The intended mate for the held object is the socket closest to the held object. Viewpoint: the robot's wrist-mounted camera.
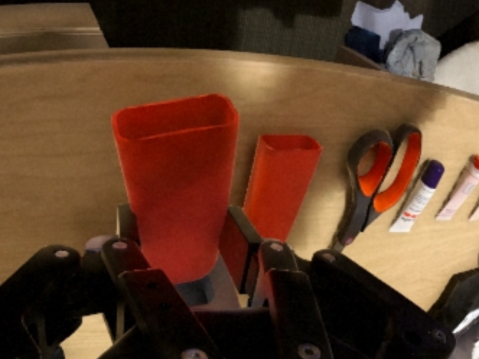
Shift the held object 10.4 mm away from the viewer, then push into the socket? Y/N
No. That move goes the wrong way. Swing the held object's back end 6° to the right, pivoting on its leading end. Move the held object 10.4 mm toward the viewer. Then slide it straight in.

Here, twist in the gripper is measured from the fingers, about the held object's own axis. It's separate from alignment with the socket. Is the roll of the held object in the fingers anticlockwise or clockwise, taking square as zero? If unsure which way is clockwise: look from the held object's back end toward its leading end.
anticlockwise

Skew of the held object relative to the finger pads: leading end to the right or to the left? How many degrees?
right, 10°

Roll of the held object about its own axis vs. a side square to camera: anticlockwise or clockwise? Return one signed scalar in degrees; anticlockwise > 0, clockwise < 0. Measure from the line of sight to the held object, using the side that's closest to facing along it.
11

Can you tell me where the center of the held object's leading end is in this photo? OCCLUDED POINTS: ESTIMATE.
(181, 272)

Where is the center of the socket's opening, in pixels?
(177, 291)

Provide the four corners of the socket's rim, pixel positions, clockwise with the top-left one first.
(137, 280), (207, 269), (216, 302), (144, 314)

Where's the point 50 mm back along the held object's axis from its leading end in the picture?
(179, 215)

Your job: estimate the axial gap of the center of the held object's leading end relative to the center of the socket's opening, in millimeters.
2.7 mm

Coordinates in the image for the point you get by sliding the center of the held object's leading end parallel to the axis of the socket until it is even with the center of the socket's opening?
(180, 274)
